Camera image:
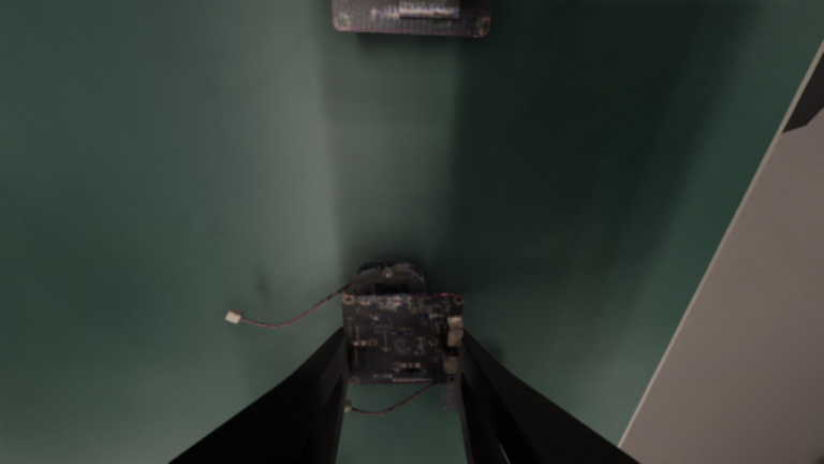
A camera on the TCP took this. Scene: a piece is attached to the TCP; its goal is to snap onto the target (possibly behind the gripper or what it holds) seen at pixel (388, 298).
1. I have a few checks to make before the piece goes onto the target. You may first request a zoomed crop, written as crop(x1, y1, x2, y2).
crop(290, 230, 460, 400)
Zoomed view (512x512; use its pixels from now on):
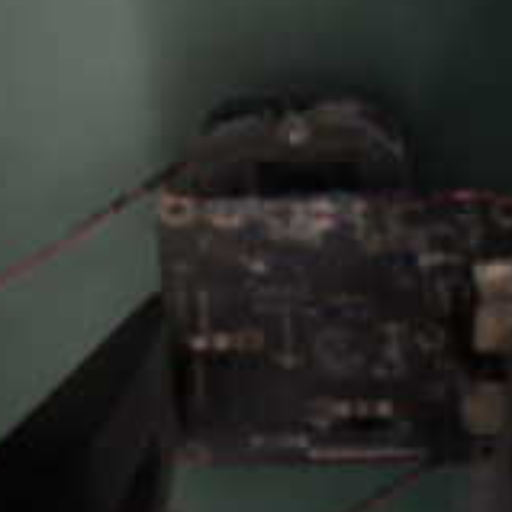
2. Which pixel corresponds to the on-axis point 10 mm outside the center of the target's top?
[293, 263]
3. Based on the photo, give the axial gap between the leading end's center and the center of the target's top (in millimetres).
11.2
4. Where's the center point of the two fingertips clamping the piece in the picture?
[337, 334]
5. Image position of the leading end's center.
[337, 329]
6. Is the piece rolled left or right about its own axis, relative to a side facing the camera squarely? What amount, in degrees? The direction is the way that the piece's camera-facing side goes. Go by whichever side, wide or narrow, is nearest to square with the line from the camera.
1° right
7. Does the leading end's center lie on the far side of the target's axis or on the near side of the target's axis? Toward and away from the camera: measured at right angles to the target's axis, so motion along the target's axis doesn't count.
far side
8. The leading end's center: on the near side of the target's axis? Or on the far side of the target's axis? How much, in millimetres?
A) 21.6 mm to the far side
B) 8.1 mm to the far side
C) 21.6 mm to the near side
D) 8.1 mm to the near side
B
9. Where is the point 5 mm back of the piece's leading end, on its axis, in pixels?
[337, 363]
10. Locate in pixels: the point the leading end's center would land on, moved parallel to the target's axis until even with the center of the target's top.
[337, 262]
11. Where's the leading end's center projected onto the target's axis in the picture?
[292, 271]
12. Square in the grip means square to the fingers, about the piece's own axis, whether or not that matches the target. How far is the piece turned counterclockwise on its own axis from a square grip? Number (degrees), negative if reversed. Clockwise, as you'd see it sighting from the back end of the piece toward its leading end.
-1
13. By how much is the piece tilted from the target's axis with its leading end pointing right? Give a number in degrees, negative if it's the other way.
0
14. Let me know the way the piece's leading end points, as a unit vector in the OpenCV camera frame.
[-0.04, -0.39, 0.92]
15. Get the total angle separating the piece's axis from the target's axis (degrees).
1
